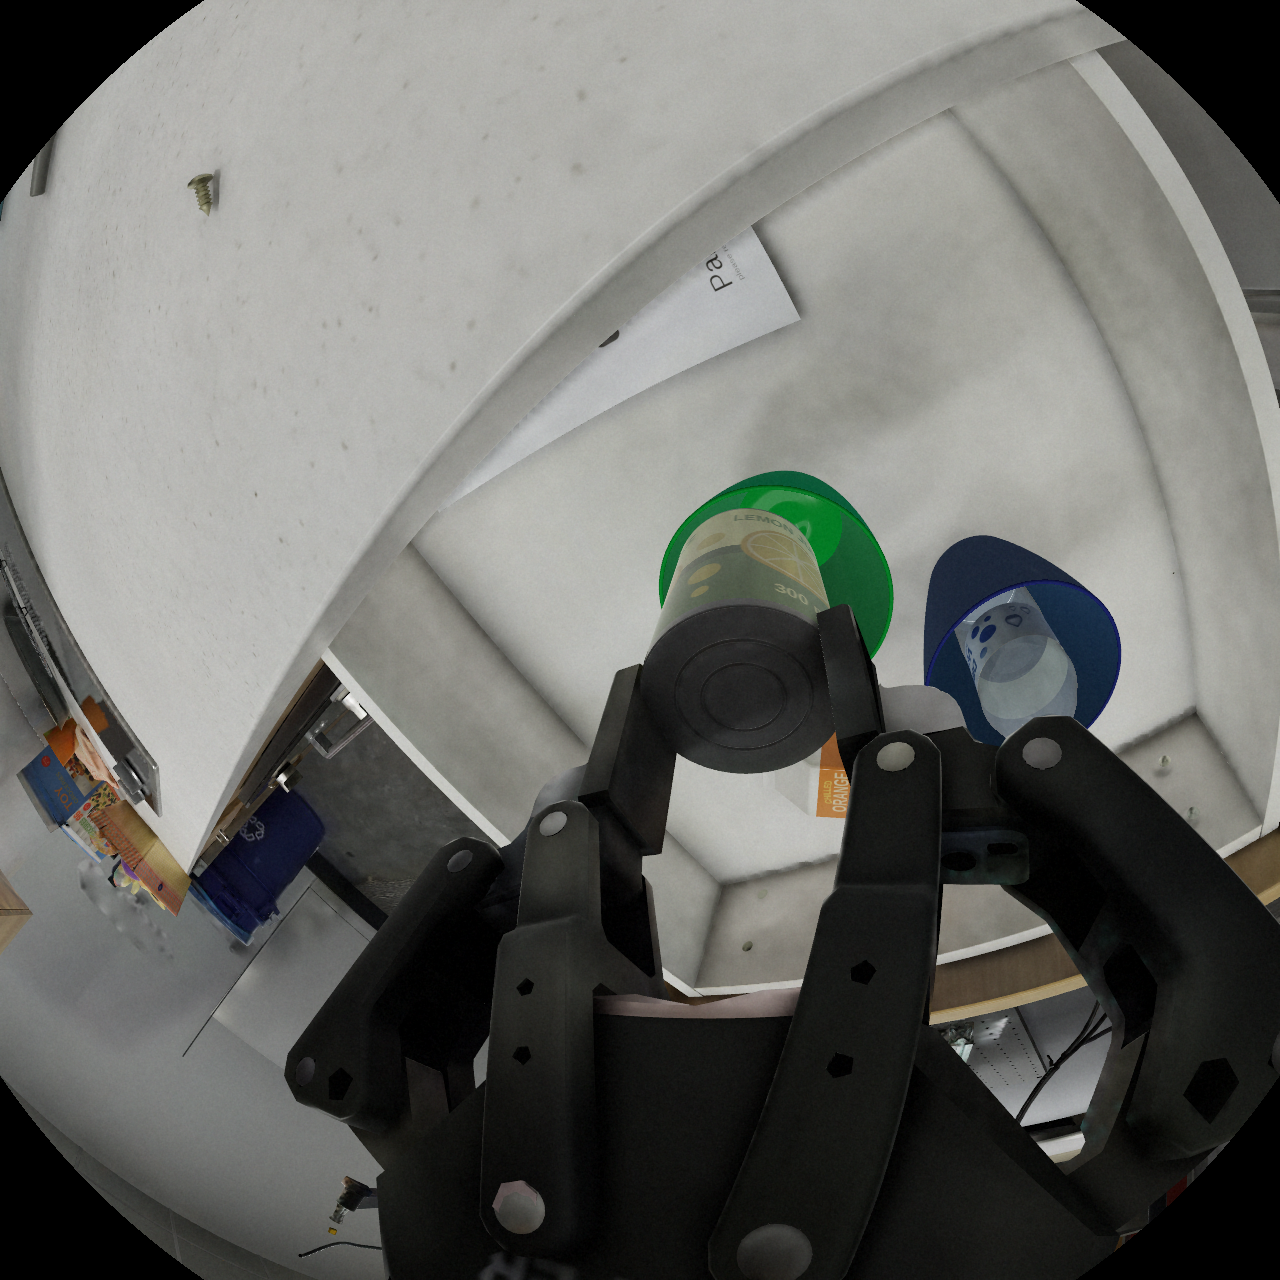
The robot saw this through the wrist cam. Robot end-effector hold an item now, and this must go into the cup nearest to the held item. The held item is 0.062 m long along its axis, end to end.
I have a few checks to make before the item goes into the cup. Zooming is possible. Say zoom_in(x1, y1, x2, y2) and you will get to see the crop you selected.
zoom_in(510, 170, 1080, 740)
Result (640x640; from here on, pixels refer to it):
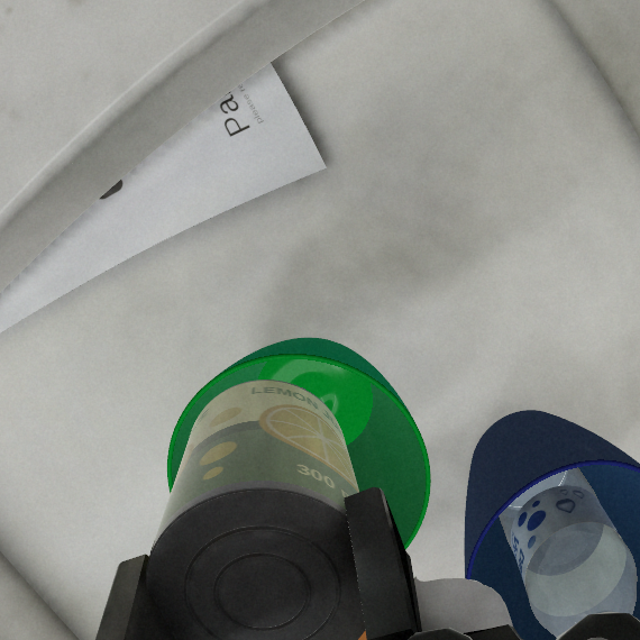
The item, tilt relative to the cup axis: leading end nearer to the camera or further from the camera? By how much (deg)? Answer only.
1° further
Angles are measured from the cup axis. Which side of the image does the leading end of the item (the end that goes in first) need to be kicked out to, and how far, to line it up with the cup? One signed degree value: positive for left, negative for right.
-7°
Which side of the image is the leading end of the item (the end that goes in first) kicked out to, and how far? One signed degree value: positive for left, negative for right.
7°
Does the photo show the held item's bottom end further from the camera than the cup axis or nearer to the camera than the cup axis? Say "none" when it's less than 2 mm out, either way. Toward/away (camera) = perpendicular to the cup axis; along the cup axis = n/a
nearer
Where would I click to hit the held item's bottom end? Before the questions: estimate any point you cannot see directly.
[266, 453]
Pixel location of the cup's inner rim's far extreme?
[266, 586]
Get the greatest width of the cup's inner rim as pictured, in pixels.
256
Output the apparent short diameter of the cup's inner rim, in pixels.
229
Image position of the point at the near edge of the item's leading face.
[283, 380]
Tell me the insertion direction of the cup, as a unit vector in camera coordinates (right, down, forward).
[0.31, -0.51, 0.80]
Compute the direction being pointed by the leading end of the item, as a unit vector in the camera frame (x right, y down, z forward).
[0.19, -0.52, 0.84]
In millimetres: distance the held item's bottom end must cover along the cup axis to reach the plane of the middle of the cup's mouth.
7 mm
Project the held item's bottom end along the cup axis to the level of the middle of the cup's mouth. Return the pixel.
[270, 443]
